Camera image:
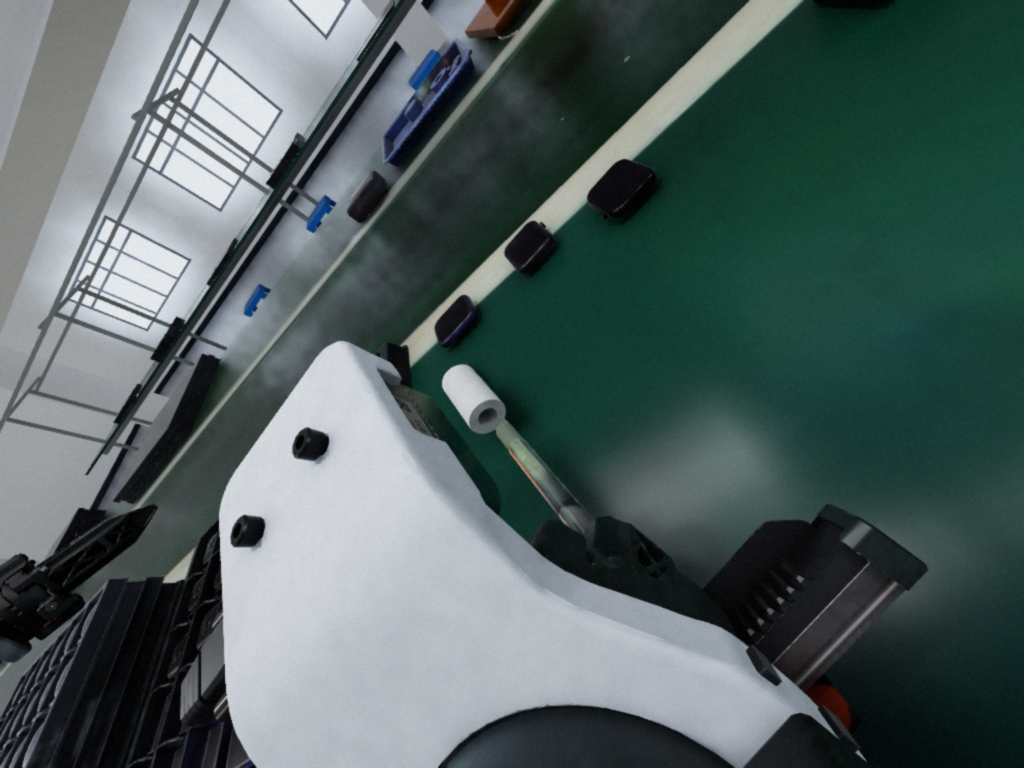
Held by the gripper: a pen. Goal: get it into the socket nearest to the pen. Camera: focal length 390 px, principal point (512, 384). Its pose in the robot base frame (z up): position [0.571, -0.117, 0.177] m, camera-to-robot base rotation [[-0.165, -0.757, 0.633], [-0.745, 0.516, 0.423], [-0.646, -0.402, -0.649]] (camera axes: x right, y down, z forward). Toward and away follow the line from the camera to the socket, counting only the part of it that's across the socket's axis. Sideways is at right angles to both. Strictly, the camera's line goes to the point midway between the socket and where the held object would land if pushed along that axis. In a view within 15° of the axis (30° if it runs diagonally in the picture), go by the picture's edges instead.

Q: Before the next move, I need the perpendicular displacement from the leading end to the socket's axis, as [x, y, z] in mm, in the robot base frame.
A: [-1.6, 3.4, -3.0]
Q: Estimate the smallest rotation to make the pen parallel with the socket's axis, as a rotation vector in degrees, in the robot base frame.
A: [0, 0, 0]
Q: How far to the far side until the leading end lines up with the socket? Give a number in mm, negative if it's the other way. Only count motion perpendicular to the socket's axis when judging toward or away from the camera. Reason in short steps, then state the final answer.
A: Leading end at (502, 428), socket at (487, 416)
Gap along the axis ≈ 19.7 mm
Pushed straight in, it lands at (488, 410)
Its miss has a component of 4.9 px to the near side
Scale that way ≈ 1.22 px/mm
Offset = 4.9 / 1.22 = 4.0 mm
Final answer: +4.0
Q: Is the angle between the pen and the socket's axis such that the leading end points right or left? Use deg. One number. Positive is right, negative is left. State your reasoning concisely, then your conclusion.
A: Leading end at (502, 428)
50 mm back along its center line: (550, 487)
If it were straight, that would be at (550, 487)
The difference has a component of 0.3 px right
At about 2.14 px/mm, that's 0.3 / 2.14 = 0.1 mm
Its back end leans asin(0.1 / 50) = 0° that way
Final answer: 0
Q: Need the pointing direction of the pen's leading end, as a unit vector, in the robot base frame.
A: [0.91, 0.43, 0.00]
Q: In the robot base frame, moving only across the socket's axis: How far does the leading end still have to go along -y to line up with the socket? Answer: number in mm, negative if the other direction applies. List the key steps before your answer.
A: Move right ≈ -2.6 mm, along [0.40, -0.86, -0.31]
Move to the far side ≈ 4.0 mm, along [-0.13, 0.29, -0.95]
y: -2.6 × -0.86 + 4.0 × 0.29 = 3.4 mm
Final answer: -3.4
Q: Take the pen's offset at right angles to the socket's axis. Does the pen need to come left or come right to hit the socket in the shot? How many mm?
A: Left, 2.6 mm
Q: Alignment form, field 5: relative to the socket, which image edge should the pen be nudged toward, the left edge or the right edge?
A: Left edge
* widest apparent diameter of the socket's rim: 21 px
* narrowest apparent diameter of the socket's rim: 15 px
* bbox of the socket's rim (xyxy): [478, 408, 497, 425]
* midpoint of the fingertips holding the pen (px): (603, 547)
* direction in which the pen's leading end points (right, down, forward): [-0.47, -0.47, 0.75]
